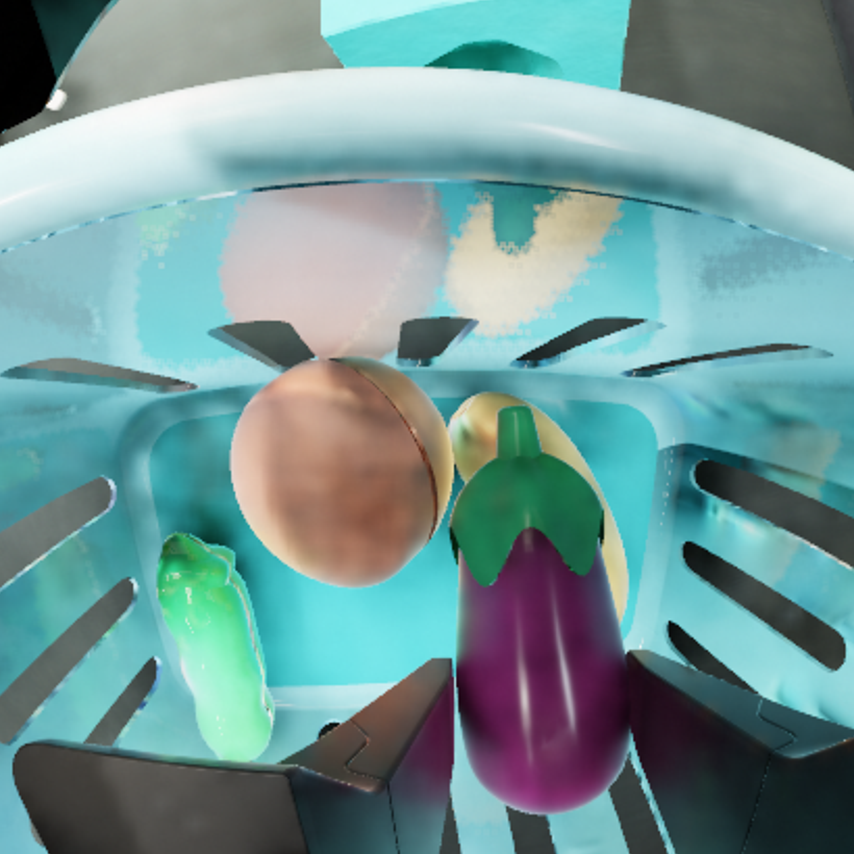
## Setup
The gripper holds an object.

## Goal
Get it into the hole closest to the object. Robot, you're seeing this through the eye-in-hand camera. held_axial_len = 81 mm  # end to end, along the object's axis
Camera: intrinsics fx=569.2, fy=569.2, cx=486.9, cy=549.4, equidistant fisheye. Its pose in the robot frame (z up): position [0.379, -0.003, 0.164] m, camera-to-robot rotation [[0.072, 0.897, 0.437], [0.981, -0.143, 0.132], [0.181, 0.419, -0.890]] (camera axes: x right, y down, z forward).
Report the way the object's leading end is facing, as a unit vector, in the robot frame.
[-0.97, 0.00, -0.24]
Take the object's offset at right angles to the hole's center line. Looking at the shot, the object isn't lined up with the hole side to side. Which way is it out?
Left
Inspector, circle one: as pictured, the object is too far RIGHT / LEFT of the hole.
Left
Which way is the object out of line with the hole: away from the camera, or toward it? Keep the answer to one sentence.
It is out of line away from the camera.
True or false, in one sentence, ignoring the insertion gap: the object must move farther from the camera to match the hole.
False, it must not move farther from the camera.
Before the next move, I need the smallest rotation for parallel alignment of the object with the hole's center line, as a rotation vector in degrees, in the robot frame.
[0, -1, 0]
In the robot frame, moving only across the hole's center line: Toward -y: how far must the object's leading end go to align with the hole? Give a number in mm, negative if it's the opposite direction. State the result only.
-2
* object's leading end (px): (513, 406)
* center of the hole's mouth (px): (484, 86)
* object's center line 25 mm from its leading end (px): (528, 545)
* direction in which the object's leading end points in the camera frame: [-0.12, -0.97, -0.21]
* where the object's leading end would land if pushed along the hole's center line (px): (472, 92)
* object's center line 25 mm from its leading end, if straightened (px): (529, 545)
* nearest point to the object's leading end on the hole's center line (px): (527, 404)
